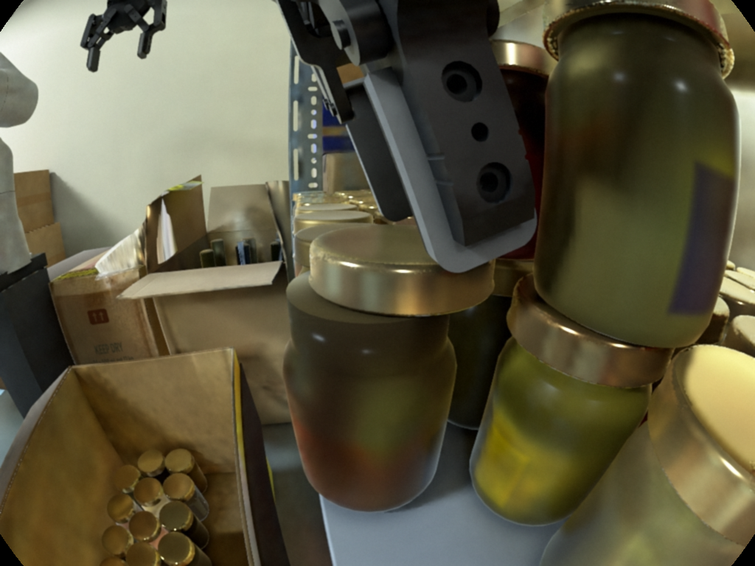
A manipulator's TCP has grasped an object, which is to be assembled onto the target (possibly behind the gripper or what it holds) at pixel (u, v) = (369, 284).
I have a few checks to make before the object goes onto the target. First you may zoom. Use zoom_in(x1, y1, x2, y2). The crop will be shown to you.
zoom_in(190, 150, 530, 490)
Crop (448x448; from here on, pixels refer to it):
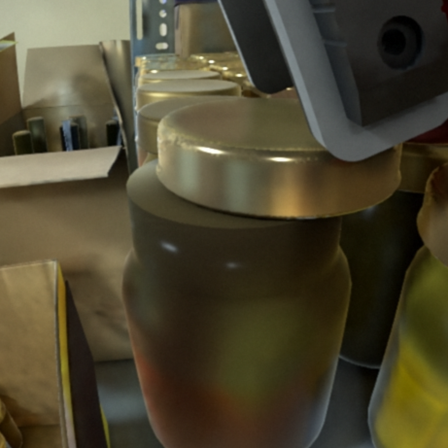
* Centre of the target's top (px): [235, 177]
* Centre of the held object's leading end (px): [278, 166]
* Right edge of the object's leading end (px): [394, 168]
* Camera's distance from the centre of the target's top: 8.2 cm
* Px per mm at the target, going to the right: 5.0
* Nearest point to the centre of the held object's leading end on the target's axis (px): [235, 175]
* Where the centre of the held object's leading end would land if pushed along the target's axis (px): [278, 168]
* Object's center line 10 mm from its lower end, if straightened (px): [280, 119]

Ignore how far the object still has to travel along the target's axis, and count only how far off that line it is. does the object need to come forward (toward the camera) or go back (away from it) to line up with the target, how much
forward, 5.9 mm

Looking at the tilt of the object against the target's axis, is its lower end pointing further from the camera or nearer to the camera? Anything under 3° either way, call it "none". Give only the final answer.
none
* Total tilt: 0°
